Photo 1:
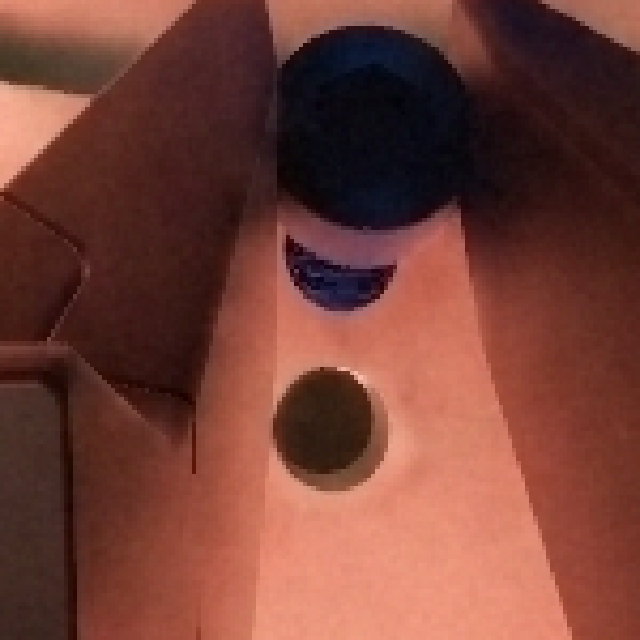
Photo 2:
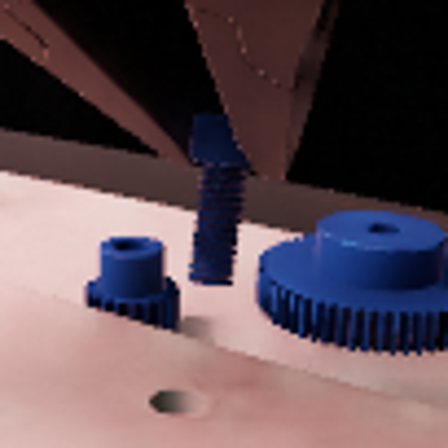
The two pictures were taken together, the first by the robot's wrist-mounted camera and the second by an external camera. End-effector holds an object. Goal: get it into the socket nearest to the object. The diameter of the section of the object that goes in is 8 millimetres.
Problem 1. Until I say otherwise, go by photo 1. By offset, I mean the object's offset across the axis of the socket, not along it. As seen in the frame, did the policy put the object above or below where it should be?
Above
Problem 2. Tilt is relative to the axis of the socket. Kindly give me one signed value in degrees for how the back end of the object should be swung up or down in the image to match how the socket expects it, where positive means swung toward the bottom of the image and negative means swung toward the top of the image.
+14°
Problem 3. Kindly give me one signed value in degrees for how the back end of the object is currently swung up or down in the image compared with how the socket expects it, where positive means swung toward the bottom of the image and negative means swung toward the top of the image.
-14°
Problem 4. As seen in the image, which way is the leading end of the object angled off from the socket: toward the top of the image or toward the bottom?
bottom
